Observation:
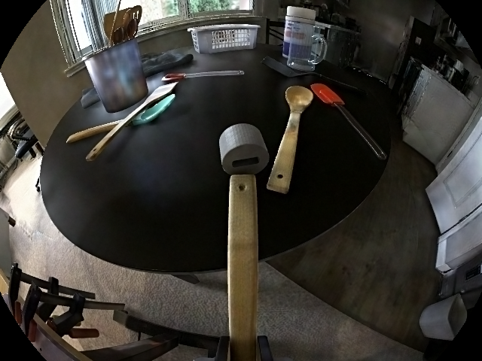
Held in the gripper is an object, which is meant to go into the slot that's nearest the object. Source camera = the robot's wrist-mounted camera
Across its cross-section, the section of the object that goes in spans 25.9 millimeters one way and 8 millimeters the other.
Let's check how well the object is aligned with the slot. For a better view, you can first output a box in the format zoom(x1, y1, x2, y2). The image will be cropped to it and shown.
zoom(200, 130, 350, 280)
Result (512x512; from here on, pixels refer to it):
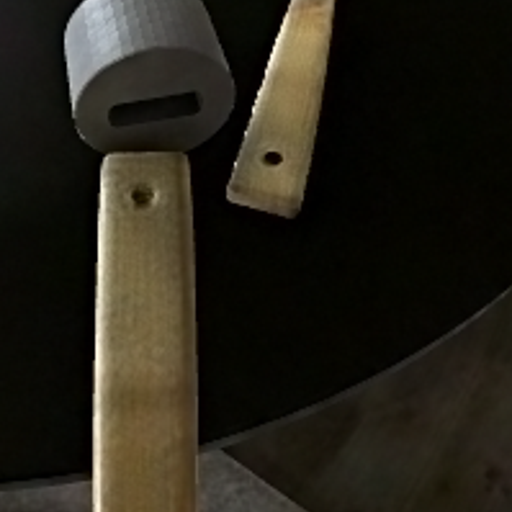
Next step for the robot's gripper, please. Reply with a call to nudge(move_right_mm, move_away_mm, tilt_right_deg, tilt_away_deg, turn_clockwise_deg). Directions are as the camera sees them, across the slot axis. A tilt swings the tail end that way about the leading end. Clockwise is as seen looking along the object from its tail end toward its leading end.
nudge(6.2, -12.1, 10, 2, -1)
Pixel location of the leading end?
[145, 157]
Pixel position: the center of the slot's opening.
[156, 109]
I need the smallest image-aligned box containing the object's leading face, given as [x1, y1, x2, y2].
[103, 149, 186, 165]
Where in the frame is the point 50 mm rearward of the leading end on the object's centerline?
[144, 313]
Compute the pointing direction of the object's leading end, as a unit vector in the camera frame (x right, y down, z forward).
[0.01, -0.80, 0.61]
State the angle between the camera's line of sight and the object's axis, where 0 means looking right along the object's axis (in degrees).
51 degrees
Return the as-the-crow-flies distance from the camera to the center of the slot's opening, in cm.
18.0 cm
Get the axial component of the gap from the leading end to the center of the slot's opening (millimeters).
7 mm
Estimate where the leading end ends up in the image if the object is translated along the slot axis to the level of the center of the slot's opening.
[141, 140]
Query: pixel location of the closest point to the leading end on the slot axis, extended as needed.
[160, 126]
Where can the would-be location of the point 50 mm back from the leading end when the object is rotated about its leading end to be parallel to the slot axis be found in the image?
[178, 310]
